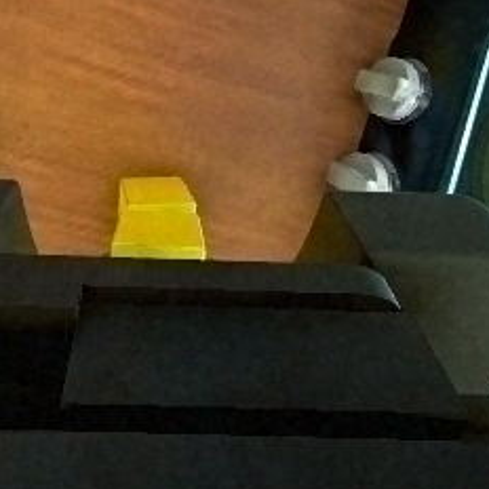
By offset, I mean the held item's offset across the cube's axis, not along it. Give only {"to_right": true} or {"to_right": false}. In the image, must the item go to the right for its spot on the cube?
{"to_right": true}

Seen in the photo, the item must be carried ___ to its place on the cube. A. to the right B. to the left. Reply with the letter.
A

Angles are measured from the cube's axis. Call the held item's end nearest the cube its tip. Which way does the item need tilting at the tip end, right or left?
Left

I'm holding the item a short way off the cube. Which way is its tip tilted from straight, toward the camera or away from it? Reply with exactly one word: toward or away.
away

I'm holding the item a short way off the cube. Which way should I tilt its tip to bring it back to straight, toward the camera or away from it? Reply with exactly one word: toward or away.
toward

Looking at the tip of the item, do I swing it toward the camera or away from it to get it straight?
Toward
